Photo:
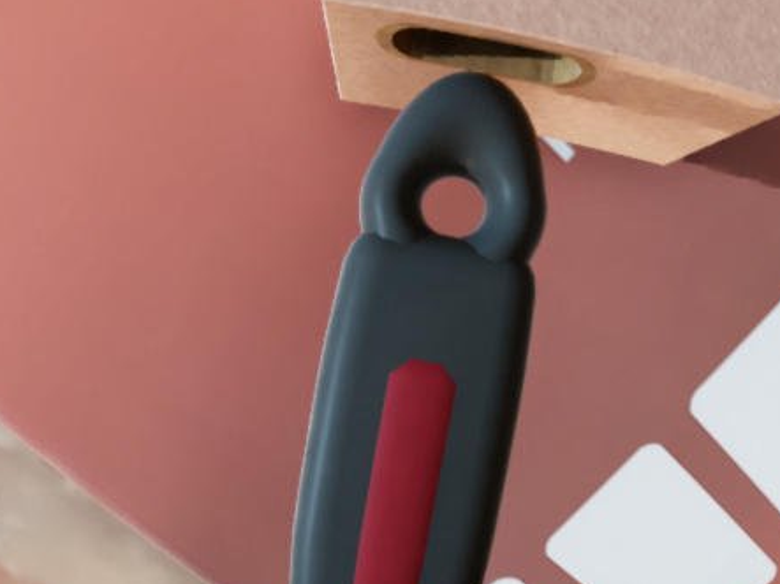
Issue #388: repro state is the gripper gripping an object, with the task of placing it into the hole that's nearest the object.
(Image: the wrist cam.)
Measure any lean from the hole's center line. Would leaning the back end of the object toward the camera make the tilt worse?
Yes
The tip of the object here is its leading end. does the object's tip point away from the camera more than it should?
yes
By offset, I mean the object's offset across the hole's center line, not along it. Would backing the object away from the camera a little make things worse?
Yes
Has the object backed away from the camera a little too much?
Yes
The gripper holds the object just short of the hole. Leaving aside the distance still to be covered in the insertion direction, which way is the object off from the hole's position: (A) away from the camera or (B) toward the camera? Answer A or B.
A
